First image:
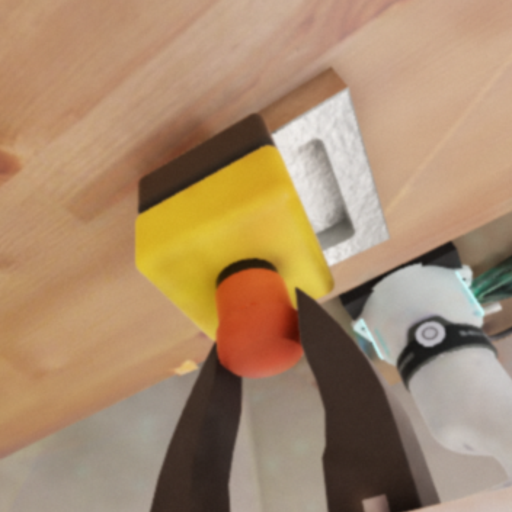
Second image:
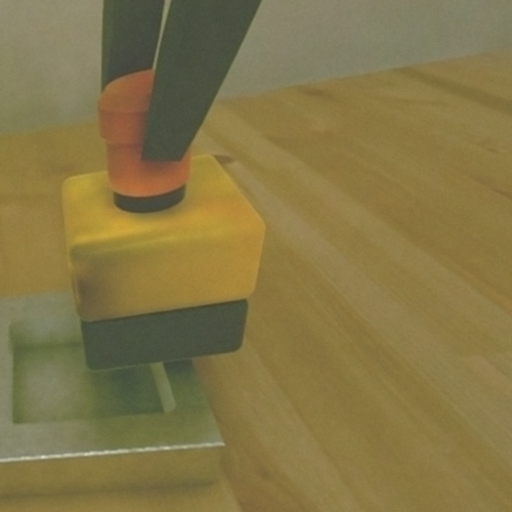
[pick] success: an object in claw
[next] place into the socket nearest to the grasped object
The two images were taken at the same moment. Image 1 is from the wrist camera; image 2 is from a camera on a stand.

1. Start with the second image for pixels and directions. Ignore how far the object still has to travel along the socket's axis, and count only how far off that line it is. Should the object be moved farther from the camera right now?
No
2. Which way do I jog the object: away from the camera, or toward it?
toward
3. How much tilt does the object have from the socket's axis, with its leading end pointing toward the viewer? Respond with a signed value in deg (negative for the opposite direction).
1
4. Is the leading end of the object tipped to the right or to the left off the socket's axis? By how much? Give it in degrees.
Right, 5 degrees
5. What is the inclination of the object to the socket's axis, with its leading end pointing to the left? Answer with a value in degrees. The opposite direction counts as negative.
-5
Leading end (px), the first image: (227, 196)
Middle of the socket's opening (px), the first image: (282, 221)
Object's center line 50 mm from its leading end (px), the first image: (239, 259)
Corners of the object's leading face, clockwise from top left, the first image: (135, 178), (258, 107), (305, 211), (205, 259)
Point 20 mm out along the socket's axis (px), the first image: (289, 240)
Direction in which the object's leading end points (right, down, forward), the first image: [-0.16, -0.81, 0.57]
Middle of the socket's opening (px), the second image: (82, 360)
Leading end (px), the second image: (149, 319)
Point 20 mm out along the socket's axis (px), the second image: (81, 329)
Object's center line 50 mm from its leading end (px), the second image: (148, 229)
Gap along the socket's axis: 6 mm
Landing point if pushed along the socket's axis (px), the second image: (148, 329)
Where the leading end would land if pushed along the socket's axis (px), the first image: (226, 190)
